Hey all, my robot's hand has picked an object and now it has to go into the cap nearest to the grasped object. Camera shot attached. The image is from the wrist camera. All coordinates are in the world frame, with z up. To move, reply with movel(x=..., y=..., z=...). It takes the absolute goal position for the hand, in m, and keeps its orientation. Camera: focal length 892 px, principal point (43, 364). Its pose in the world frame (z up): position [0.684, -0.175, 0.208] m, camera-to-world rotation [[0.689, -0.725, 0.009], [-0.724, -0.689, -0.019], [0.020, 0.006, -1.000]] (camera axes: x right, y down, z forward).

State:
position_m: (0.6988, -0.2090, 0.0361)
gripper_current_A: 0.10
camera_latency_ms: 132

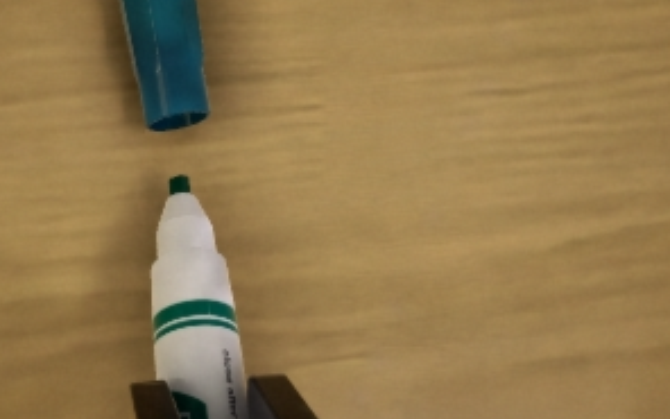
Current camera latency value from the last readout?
132 ms
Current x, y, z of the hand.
(0.6988, -0.2090, 0.0361)
